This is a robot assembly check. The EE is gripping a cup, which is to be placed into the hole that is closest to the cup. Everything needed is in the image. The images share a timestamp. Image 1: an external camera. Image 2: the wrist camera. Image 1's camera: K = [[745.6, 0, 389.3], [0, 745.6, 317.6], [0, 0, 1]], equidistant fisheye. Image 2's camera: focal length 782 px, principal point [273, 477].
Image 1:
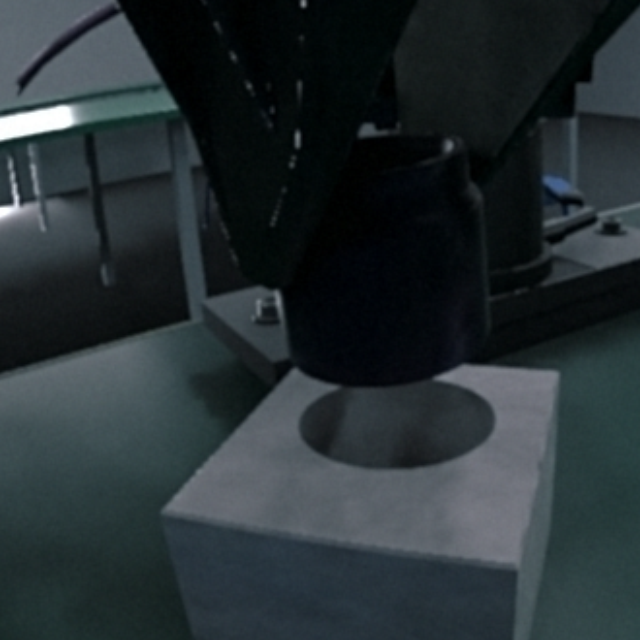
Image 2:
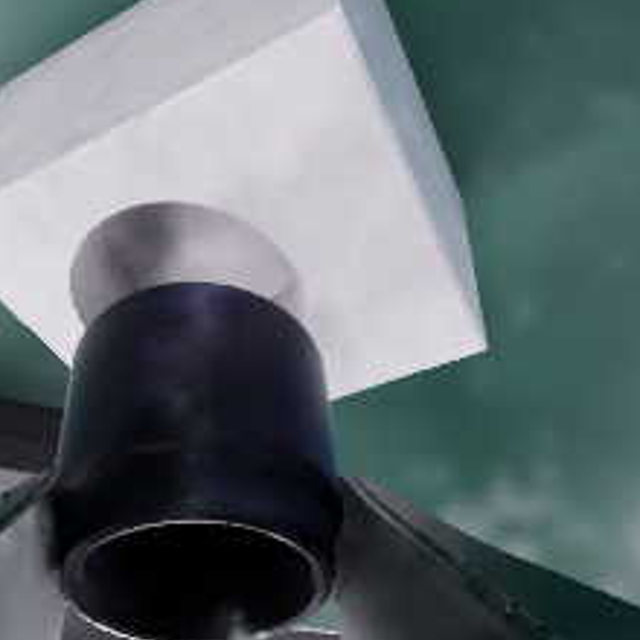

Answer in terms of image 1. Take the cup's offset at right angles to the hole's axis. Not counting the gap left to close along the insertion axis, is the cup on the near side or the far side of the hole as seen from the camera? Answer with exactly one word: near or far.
near
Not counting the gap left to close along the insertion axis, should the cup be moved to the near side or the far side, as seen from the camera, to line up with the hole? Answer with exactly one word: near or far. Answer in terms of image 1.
far
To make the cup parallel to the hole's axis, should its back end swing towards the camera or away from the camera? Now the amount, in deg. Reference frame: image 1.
Away, 4°
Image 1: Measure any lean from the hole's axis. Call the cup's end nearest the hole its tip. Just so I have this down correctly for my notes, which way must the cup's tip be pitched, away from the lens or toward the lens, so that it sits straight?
Toward
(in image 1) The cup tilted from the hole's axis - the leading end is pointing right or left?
Right
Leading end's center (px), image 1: [388, 340]
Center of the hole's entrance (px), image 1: [396, 418]
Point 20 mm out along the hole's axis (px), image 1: [391, 328]
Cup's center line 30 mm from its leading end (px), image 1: [367, 186]
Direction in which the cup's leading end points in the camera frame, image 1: [0.12, 0.90, 0.42]
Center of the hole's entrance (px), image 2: [189, 307]
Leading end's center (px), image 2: [201, 378]
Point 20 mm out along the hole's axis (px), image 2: [175, 394]
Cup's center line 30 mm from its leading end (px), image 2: [201, 549]
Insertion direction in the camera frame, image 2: [0.04, -0.80, 0.60]
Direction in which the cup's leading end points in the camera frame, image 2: [-0.06, -0.80, 0.60]
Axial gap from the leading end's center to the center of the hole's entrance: 20 mm
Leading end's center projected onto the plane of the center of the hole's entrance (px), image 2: [212, 293]
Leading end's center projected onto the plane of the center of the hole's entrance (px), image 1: [393, 431]
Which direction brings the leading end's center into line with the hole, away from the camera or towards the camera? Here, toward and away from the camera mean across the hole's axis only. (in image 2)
Away
